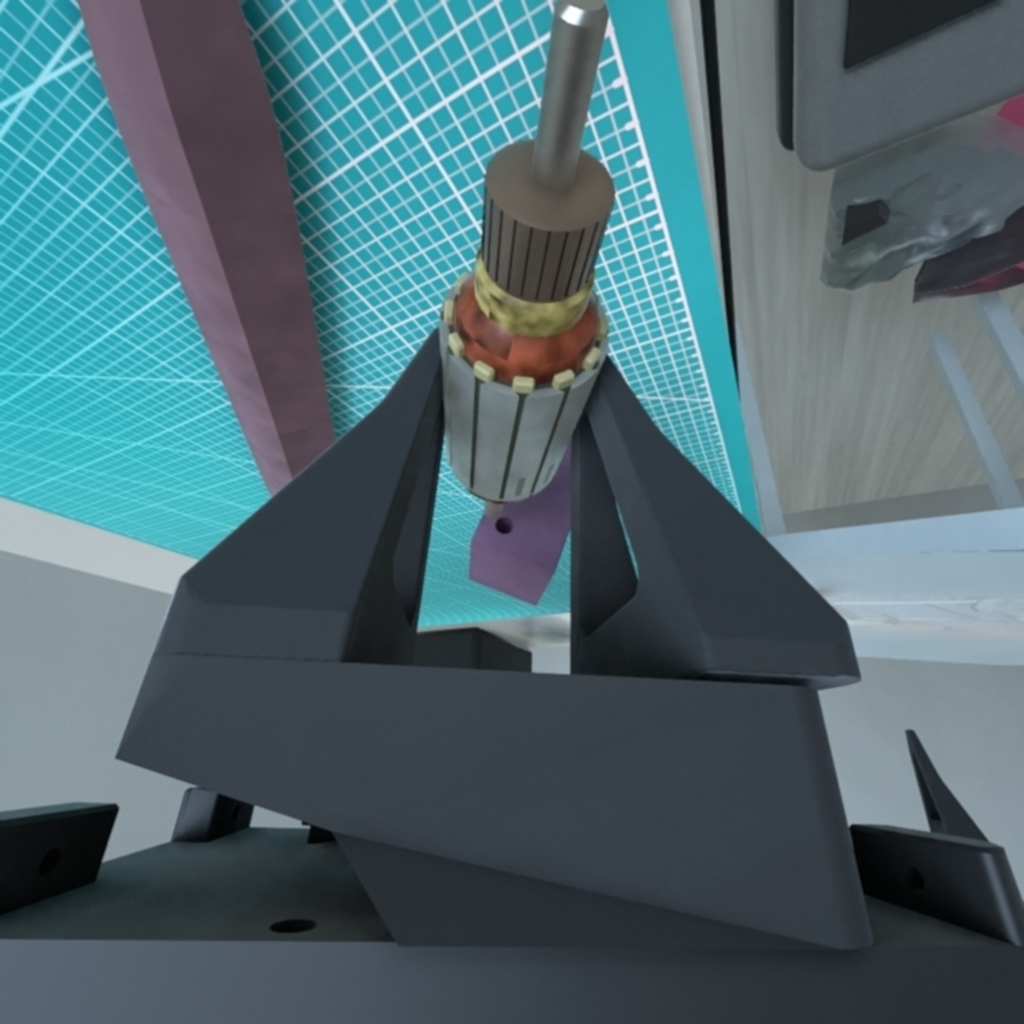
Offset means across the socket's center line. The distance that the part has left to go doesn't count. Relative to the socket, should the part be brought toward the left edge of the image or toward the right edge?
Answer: It should be brought toward the right edge.
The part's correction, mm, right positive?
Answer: 5 mm
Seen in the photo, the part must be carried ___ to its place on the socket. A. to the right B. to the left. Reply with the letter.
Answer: A
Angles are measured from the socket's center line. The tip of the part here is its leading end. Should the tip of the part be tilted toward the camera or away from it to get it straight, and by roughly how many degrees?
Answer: Toward the camera, 4°
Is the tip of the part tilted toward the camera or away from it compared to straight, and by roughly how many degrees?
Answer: Away from the camera, 4°
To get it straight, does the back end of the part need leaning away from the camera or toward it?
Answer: Away from the camera
